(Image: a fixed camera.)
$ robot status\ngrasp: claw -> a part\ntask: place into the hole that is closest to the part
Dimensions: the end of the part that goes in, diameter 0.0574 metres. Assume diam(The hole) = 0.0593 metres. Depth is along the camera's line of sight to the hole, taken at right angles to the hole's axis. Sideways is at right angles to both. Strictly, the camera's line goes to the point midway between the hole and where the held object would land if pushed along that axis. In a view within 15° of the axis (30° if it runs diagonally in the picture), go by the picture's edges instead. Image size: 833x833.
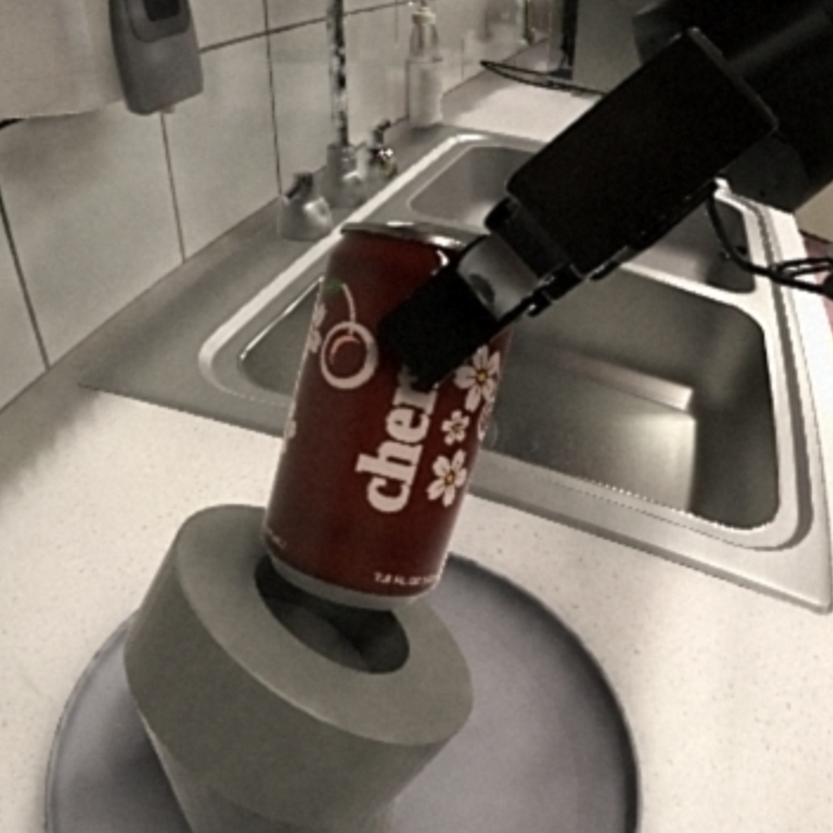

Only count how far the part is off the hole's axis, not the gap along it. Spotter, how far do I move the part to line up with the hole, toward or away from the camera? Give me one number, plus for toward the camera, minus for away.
-5.4 mm
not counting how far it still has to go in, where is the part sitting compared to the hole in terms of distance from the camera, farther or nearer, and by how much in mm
nearer, 5.4 mm
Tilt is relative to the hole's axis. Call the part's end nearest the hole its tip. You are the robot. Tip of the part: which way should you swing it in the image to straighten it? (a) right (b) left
b
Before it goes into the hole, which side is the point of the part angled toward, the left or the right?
It's angled toward the right.
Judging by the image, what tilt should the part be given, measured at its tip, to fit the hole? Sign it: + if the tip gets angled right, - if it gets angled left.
-17.1°
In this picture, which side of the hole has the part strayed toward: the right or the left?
It has strayed toward the left.
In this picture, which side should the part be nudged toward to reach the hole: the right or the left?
It should be nudged toward the right.
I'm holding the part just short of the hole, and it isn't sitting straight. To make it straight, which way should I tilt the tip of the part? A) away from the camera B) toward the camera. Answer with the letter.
A
